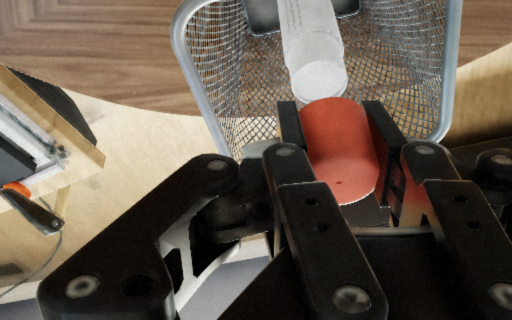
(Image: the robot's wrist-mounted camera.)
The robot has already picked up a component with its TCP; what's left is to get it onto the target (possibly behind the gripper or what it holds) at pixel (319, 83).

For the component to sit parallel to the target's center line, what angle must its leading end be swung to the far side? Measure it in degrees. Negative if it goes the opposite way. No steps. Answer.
-1
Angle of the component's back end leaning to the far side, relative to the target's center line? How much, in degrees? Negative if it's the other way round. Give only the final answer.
-1
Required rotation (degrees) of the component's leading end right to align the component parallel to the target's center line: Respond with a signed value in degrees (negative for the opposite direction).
-1
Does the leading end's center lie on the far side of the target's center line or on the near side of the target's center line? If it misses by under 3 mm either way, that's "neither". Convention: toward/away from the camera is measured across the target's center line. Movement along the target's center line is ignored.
Near side
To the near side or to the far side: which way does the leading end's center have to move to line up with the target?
Far side
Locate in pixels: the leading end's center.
[329, 125]
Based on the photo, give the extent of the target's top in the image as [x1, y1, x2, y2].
[291, 60, 347, 104]
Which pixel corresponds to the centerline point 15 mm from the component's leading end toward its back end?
[334, 156]
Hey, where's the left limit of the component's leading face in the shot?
[292, 132]
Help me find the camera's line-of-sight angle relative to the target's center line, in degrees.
40
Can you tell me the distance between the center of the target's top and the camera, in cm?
19.3 cm
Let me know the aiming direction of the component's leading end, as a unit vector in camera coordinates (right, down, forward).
[-0.02, -0.74, 0.67]
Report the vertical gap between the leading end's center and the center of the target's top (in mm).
30.7
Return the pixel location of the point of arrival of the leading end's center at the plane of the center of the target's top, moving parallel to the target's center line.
[318, 71]
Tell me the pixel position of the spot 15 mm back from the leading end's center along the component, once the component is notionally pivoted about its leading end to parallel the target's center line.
[335, 156]
